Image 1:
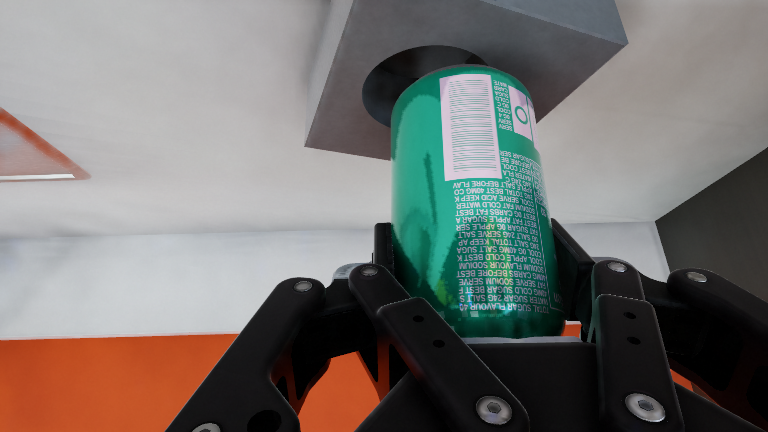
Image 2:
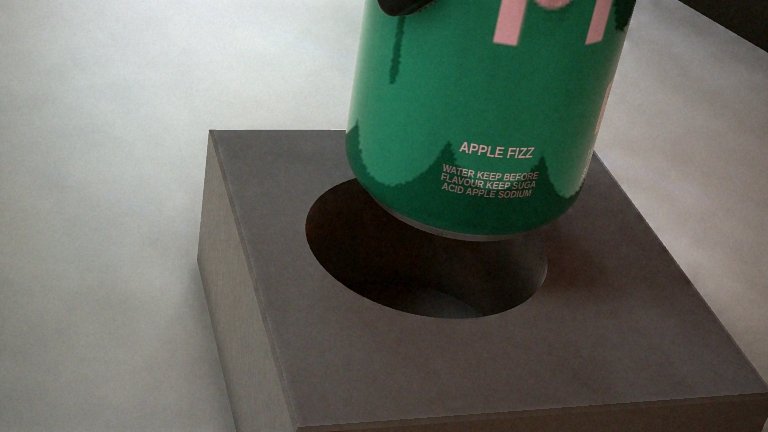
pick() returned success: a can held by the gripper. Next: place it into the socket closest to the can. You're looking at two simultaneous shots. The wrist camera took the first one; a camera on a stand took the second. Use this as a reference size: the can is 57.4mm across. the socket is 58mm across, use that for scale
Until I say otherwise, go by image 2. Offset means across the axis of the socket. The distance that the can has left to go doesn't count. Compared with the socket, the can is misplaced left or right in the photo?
Right

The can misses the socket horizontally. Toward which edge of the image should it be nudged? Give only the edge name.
left

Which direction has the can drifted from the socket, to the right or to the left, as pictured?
It has drifted to the right.

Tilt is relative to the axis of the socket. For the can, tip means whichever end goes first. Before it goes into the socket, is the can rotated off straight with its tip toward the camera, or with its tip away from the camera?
It's rotated with its tip away from the camera.

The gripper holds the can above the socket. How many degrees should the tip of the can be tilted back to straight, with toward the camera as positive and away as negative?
+1.8°

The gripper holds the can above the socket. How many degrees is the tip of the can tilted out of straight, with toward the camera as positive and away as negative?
-1.8°

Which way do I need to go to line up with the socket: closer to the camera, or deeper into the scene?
Closer to the camera.
